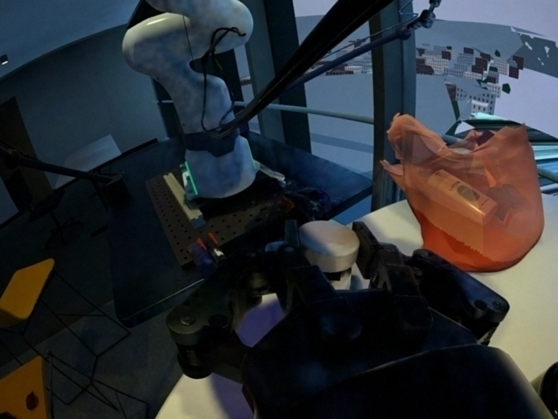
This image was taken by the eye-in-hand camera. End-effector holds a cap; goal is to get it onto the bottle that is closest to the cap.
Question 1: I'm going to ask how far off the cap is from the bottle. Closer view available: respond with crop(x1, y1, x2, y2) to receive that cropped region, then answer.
crop(290, 210, 390, 310)
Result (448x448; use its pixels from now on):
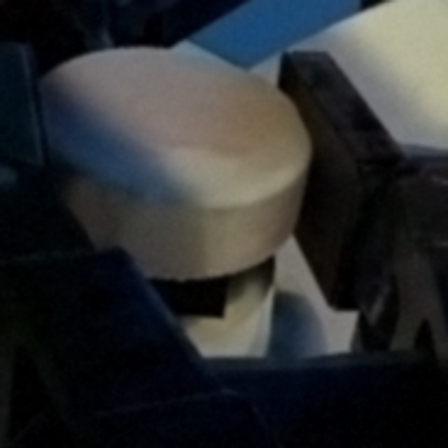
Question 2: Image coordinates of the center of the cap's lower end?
[159, 190]
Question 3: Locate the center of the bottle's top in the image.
[161, 259]
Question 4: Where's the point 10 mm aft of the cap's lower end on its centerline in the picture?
[169, 130]
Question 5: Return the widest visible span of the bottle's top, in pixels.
228
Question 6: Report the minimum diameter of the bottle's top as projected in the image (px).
169
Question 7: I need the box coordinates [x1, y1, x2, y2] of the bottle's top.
[46, 181, 273, 349]
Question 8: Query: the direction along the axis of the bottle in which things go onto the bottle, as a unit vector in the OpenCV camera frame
[0.13, 0.81, 0.56]
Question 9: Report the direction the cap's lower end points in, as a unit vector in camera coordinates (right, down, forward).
[-0.05, 0.89, 0.45]
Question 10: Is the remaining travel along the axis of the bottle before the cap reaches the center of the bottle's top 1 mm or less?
No
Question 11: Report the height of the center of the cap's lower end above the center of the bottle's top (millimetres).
16.5
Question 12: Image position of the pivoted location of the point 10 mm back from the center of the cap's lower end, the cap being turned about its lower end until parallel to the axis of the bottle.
[157, 137]
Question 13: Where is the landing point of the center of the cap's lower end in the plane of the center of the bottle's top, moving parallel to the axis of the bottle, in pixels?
[160, 268]
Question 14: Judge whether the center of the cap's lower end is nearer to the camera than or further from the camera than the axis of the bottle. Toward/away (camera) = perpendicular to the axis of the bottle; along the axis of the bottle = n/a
Nearer
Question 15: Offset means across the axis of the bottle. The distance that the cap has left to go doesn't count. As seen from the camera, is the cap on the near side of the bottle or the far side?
near
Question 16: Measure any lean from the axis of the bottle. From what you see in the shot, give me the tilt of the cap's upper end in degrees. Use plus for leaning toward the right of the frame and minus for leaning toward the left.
9.1°
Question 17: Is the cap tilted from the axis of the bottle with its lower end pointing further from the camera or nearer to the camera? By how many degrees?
9.4 deg nearer
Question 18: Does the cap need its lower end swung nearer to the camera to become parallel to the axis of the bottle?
No
